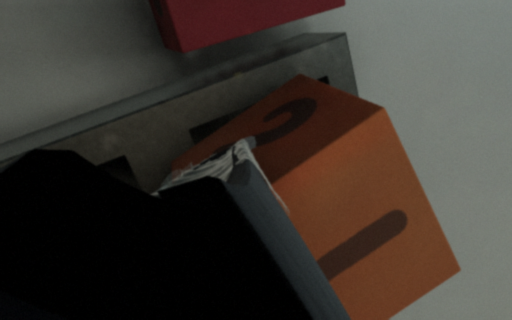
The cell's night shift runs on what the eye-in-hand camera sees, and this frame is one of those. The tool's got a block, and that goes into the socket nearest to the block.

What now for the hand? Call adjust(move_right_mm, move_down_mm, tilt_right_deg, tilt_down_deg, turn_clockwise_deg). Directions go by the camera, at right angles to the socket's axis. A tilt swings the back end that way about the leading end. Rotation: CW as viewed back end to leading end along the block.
adjust(4.7, 0.3, 5, -3, 15)

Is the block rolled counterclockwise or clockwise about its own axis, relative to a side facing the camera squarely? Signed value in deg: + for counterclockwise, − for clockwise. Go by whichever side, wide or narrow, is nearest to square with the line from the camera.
0

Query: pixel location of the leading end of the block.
[275, 175]

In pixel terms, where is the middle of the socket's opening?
[281, 169]

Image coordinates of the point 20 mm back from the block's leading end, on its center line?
[293, 202]

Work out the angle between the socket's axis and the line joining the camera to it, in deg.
29

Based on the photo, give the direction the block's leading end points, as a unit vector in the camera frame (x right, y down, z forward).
[-0.22, -0.35, 0.91]

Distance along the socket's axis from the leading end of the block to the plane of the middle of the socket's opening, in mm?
6.3 mm

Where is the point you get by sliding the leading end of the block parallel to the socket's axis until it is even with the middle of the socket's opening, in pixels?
[269, 169]

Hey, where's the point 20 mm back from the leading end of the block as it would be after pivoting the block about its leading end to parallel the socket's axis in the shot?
[299, 198]
